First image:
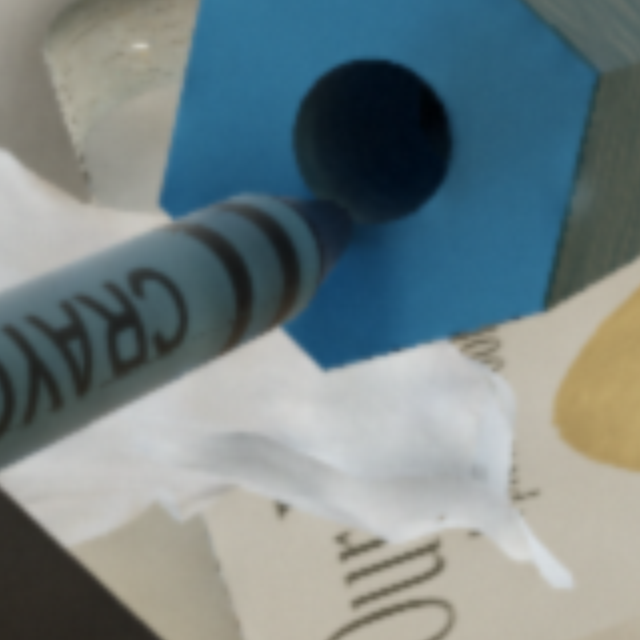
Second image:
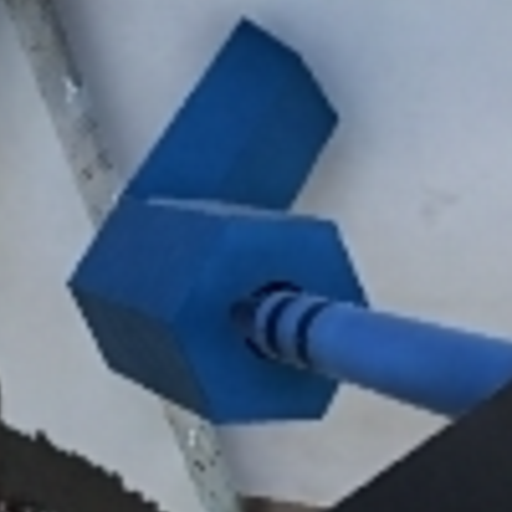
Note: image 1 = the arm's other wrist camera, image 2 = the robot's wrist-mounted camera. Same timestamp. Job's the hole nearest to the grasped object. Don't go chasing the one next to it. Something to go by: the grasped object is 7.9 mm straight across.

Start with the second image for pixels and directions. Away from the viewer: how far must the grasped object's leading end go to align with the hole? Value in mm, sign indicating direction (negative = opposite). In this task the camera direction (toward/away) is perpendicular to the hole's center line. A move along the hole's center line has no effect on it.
5.8
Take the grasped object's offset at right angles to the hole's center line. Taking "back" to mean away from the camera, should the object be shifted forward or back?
back
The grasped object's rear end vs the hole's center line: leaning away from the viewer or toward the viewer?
toward
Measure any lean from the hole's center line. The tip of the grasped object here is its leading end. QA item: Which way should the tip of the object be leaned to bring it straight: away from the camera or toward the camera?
The tip should be leaned 3° toward the camera.
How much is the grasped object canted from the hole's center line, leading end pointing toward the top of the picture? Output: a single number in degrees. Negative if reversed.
-1
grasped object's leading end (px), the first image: (329, 227)
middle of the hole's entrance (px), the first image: (371, 141)
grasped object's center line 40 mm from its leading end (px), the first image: (54, 354)
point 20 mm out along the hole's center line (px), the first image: (266, 173)
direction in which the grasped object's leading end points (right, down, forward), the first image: [0.34, -0.16, 0.93]
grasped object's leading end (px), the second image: (240, 312)
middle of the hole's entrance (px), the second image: (278, 321)
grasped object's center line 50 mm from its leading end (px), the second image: (472, 378)
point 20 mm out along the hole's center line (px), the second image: (363, 348)
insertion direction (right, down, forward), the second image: [-0.44, -0.07, 0.89]
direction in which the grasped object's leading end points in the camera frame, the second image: [-0.39, -0.04, 0.92]
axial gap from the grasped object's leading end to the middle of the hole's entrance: 0.8 mm
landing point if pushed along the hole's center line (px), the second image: (238, 311)
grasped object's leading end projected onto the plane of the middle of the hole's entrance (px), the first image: (333, 226)
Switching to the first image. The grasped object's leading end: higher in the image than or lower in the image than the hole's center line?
lower
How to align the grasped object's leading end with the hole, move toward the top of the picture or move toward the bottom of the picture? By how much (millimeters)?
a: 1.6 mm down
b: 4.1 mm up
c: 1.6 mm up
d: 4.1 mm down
b
